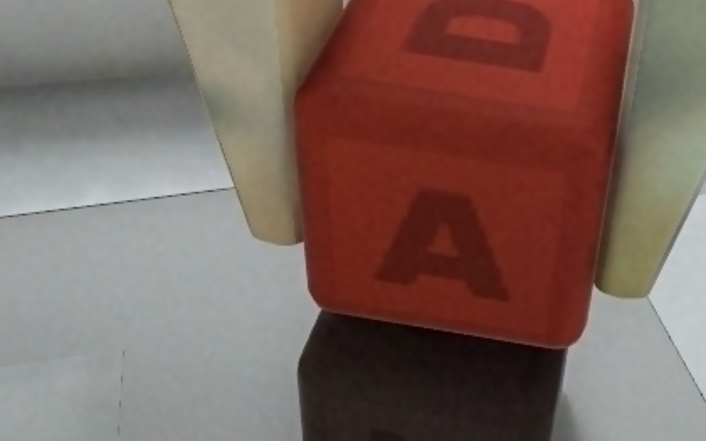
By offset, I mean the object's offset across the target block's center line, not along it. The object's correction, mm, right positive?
-2.2 mm
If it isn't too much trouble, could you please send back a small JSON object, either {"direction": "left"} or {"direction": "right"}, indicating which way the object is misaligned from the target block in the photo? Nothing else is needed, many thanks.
{"direction": "right"}
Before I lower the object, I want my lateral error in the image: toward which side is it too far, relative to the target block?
The right.
